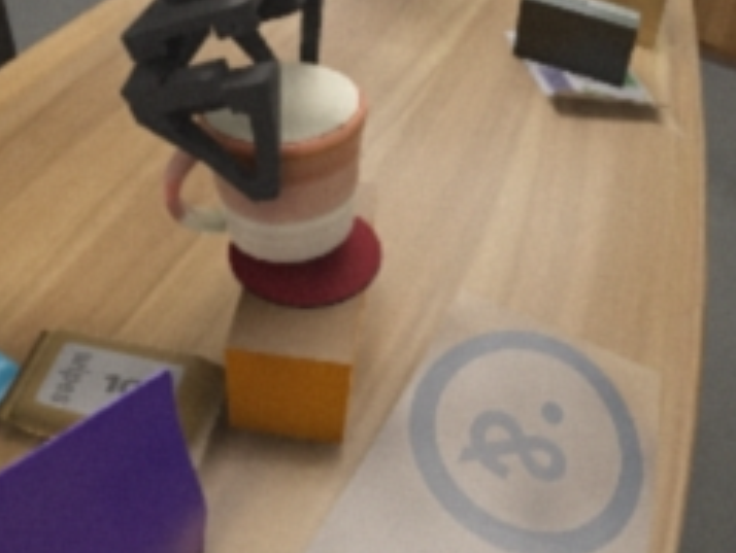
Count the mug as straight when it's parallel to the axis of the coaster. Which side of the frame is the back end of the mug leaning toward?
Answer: Left
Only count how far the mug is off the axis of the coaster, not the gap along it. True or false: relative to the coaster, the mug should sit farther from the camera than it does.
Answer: False
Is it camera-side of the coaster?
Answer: No.
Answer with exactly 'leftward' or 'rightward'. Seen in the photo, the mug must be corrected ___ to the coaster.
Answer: rightward
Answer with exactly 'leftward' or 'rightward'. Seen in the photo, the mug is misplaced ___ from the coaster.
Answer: leftward
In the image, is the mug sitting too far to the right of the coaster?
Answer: No
